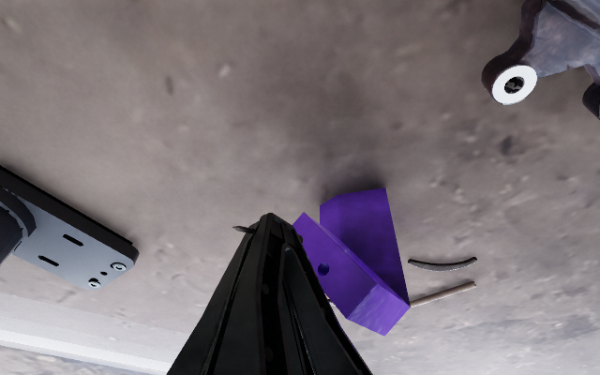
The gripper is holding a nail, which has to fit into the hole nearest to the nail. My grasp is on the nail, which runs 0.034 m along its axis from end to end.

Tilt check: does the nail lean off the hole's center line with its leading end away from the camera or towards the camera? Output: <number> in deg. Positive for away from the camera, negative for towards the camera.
9
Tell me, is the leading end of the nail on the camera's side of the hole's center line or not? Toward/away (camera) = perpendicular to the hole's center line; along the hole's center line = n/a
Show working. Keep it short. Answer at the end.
Leading end at (298, 240), hole at (323, 269)
Gap along the axis ≈ 30.4 mm
Pushed straight in, it lands at (338, 266)
Its miss has a component of 11.8 px towards the camera
Scale that way ≈ 1.98 px/mm
Offset = 11.8 / 1.98 = 6.0 mm
So: yes
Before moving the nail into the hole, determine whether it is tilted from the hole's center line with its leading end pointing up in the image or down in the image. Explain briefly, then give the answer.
Leading end at (298, 240)
30 mm back along its center line: (241, 228)
If it were straight, that would be at (242, 203)
The difference has a component of 21.9 px down in the image
At about 3.45 px/mm, that's 21.9 / 3.45 = 6.3 mm
Its back end leans asin(6.3 / 30) = 12° that way, so its leading end points up in the image
So: up
